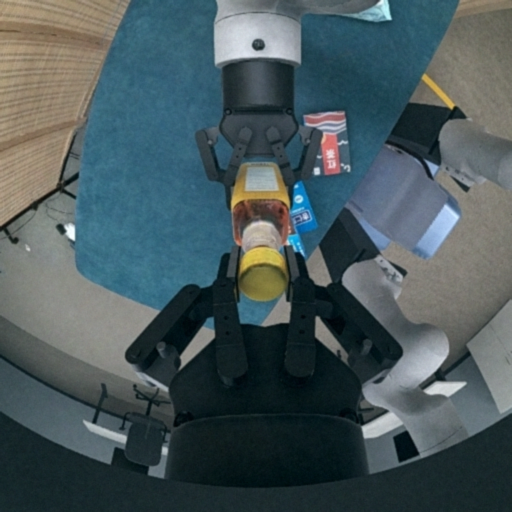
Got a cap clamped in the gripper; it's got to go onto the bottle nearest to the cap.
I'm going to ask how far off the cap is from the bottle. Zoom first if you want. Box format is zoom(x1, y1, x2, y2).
zoom(230, 190, 330, 290)
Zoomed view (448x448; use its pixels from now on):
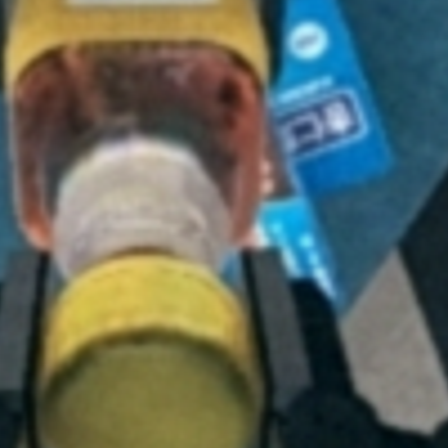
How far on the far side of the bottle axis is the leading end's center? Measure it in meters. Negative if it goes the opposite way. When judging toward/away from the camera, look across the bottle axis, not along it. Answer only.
-0.007
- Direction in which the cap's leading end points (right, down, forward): [0.00, -0.57, 0.82]
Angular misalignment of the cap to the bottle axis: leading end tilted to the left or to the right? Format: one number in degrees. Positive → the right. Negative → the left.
+0.1
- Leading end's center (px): (146, 336)
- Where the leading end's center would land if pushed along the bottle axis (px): (143, 266)
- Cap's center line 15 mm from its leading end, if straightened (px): (148, 398)
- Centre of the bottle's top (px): (144, 299)
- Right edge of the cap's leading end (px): (245, 333)
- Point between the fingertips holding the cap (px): (145, 317)
